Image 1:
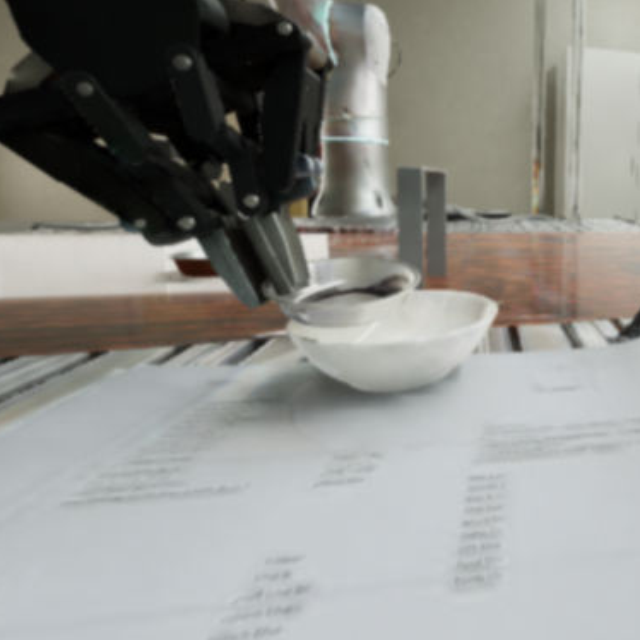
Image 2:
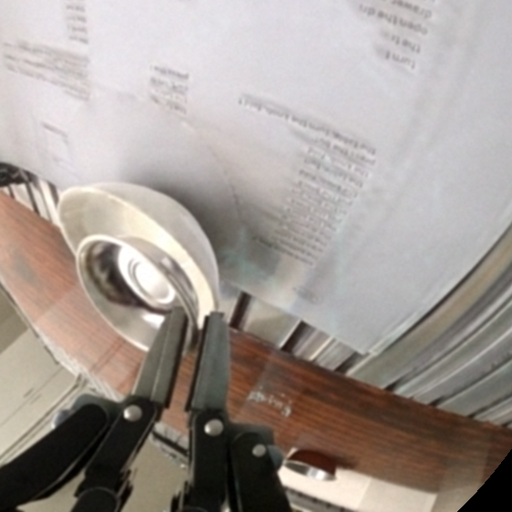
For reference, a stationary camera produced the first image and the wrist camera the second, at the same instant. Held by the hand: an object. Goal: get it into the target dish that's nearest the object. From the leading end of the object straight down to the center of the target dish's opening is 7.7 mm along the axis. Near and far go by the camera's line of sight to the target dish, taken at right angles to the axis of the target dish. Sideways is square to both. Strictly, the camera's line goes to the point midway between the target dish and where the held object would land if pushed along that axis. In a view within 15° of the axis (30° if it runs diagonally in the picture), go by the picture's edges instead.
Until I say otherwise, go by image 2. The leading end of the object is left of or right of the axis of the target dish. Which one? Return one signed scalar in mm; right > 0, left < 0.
+13.2
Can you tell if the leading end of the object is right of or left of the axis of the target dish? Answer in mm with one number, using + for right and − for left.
+13.2
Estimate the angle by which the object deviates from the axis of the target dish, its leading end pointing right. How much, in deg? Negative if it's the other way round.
+6
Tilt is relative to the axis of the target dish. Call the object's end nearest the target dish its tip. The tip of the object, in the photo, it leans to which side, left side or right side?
right
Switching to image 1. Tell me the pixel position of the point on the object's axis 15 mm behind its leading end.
(347, 279)
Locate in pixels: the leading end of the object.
(347, 307)
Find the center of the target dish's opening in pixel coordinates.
(401, 312)
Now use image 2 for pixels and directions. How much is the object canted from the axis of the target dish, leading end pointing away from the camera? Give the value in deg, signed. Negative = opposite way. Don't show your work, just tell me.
+7
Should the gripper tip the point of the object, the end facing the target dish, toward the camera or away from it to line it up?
Toward the camera
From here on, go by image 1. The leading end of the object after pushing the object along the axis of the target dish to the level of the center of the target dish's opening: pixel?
(348, 323)
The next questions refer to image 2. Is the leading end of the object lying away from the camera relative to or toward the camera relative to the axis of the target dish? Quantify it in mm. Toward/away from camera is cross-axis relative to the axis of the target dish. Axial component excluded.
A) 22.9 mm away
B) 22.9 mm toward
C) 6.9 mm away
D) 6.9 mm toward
B
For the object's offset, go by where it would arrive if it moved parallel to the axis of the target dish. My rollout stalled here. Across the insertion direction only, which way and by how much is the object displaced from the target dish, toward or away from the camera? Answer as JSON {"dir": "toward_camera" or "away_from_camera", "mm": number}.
{"dir": "toward_camera", "mm": 22.9}
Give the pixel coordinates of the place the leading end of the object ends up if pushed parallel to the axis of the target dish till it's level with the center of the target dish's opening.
(163, 269)
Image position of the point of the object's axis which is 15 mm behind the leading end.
(130, 302)
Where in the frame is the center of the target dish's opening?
(128, 267)
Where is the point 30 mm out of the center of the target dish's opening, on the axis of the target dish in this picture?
(88, 308)
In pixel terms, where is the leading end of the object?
(153, 281)
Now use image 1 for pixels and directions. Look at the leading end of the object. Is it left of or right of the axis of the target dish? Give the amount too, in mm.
Left, 24.2 mm
